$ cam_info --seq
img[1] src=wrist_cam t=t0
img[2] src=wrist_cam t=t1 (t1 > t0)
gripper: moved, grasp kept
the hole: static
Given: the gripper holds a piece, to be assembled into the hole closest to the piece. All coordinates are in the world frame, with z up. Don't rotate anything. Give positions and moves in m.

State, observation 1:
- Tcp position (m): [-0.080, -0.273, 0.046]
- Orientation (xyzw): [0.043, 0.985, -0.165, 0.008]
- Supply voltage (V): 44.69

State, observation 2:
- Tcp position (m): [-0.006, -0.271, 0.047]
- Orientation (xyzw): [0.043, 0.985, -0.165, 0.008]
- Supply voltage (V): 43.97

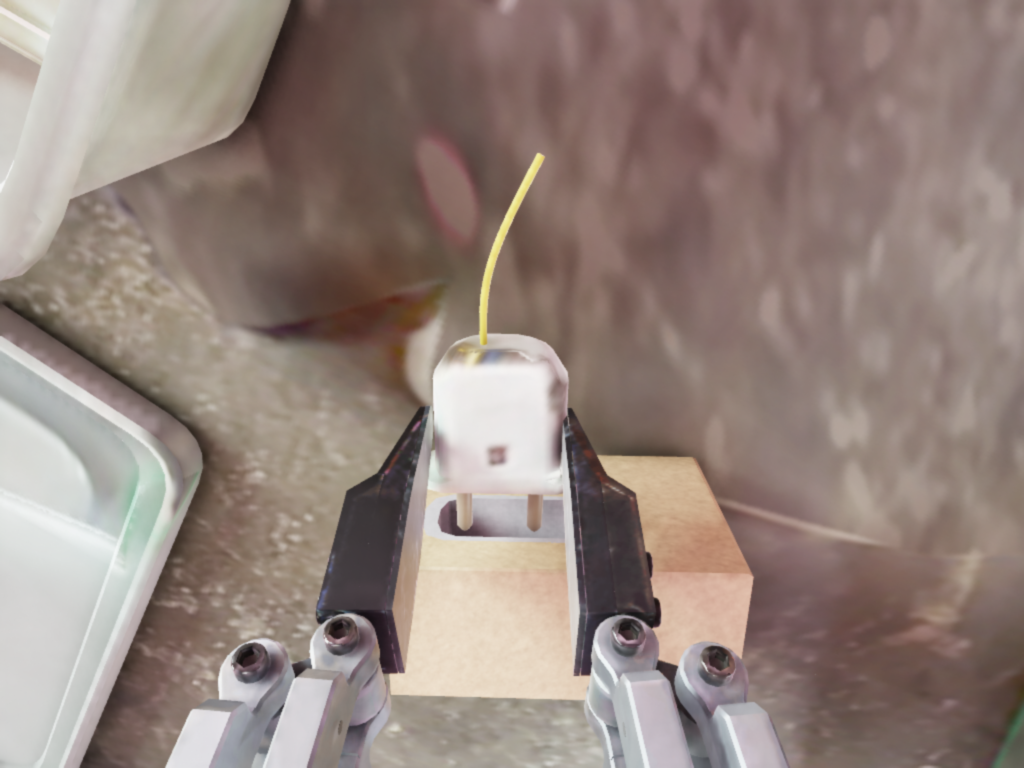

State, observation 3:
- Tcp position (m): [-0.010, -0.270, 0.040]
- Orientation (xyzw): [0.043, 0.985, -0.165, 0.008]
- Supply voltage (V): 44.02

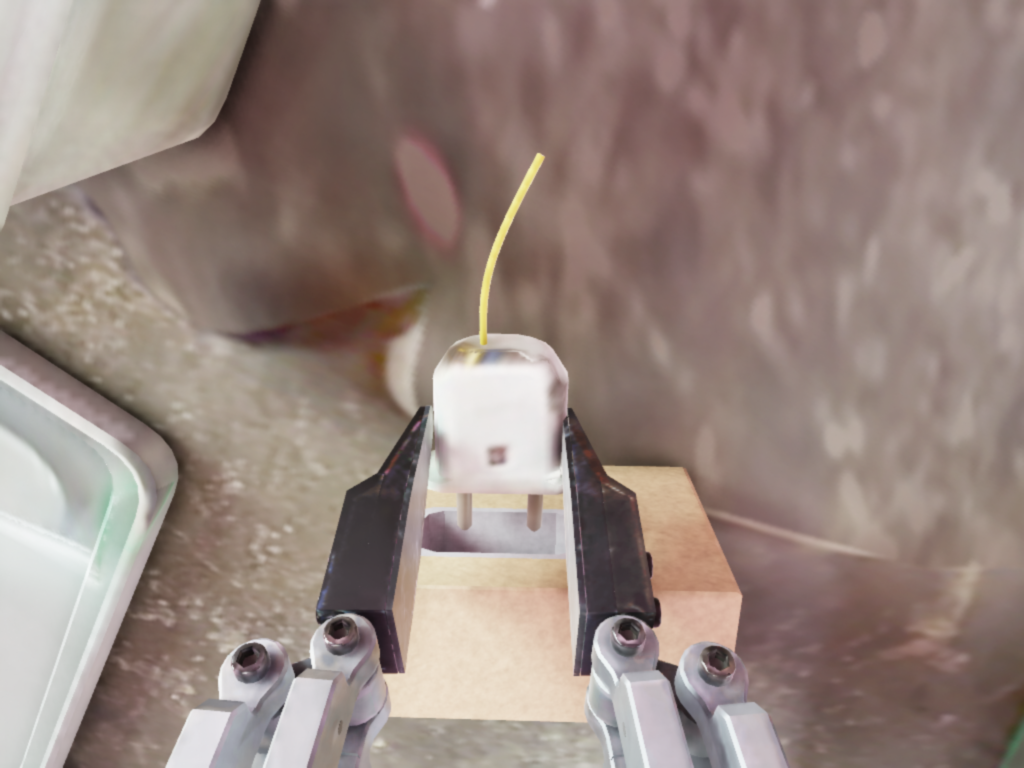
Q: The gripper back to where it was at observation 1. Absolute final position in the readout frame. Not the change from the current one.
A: [-0.080, -0.273, 0.046]
